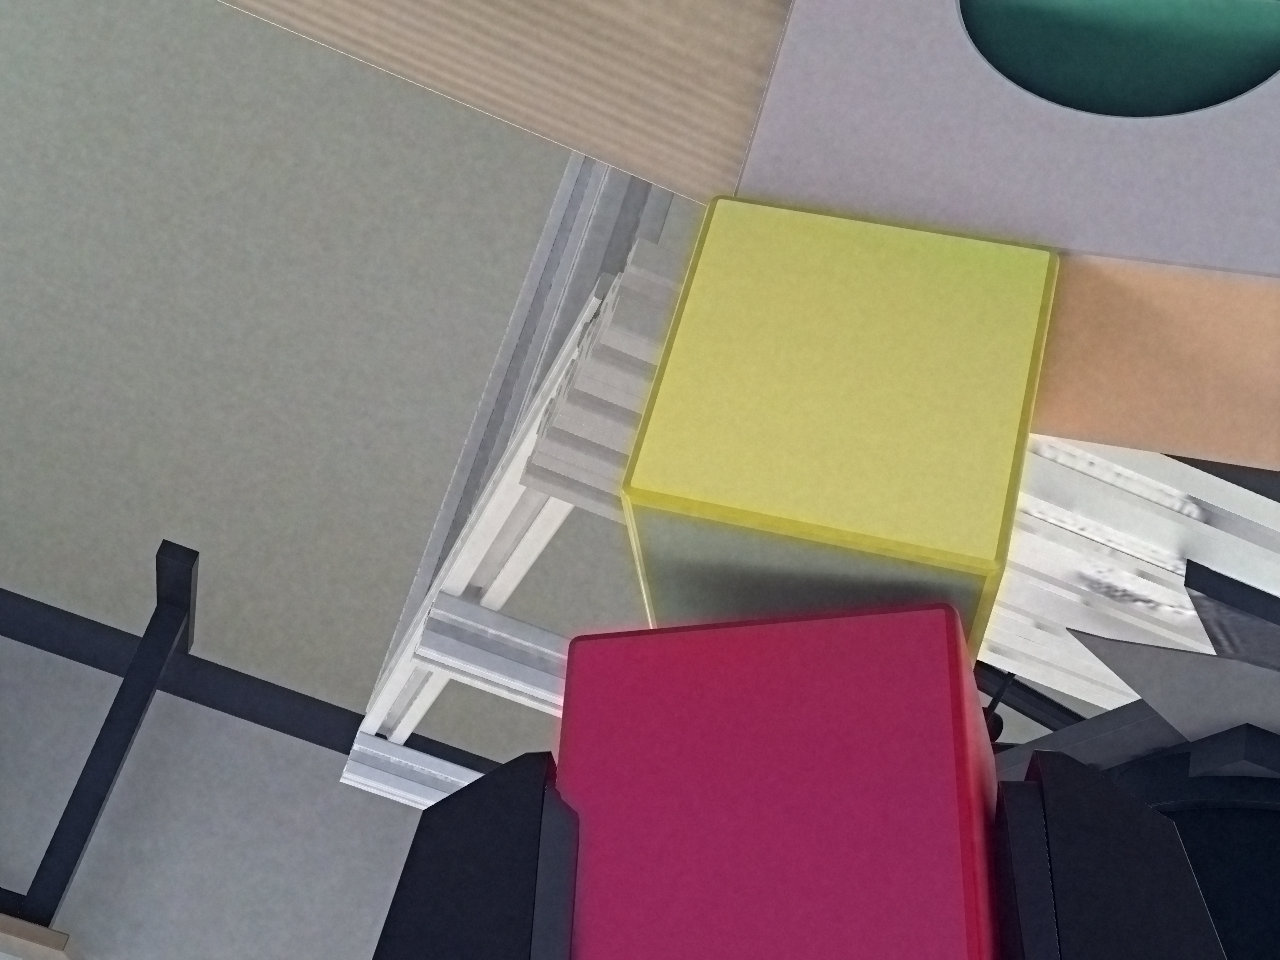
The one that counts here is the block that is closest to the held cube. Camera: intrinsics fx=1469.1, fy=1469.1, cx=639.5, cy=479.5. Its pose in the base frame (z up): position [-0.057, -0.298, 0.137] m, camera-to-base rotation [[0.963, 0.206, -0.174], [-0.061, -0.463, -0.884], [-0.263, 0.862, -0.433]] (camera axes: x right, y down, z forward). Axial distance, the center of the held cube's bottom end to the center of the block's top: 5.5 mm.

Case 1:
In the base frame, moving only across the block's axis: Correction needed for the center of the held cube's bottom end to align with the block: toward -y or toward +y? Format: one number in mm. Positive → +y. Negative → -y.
4.9
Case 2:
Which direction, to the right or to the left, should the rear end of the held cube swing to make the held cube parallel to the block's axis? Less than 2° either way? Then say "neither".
left
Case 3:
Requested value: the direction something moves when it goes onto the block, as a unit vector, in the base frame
[0.00, 0.00, -1.00]
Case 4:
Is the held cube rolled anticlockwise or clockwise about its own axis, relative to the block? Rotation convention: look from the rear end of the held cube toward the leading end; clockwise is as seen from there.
anticlockwise
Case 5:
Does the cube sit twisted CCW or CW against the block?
It sits twisted 12.5° CCW.
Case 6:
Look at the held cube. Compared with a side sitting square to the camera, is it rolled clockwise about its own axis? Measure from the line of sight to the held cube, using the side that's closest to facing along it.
no
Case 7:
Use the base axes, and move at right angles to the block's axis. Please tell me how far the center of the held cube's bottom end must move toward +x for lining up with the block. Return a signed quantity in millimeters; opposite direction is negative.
-0.5
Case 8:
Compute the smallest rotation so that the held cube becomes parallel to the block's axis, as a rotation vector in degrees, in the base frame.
[6, -12, 0]
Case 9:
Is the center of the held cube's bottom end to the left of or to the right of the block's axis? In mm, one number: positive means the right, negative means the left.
0.7
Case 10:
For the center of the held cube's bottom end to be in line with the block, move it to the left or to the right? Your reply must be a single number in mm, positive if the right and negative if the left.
-0.7
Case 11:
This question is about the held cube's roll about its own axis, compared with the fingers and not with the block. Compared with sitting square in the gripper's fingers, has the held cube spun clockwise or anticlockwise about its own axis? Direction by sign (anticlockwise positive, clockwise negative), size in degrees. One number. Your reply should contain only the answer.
11.9
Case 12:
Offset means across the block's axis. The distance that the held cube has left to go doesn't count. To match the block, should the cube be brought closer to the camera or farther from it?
Closer
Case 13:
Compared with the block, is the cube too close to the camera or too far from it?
Too far
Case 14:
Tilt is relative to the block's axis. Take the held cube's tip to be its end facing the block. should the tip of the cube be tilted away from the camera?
no
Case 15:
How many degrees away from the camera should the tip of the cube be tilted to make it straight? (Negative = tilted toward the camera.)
-6.8°
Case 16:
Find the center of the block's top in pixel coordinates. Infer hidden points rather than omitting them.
(803, 611)
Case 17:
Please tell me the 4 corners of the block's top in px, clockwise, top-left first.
(613, 493), (1007, 573), (963, 711), (647, 640)
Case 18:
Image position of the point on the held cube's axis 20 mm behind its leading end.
(792, 933)
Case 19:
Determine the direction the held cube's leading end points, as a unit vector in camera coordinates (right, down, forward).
[0.06, -0.83, 0.55]
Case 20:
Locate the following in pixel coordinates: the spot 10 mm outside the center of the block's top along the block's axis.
(776, 724)
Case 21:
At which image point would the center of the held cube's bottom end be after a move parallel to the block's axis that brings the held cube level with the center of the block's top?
(806, 634)
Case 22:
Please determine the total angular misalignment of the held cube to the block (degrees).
13.7°
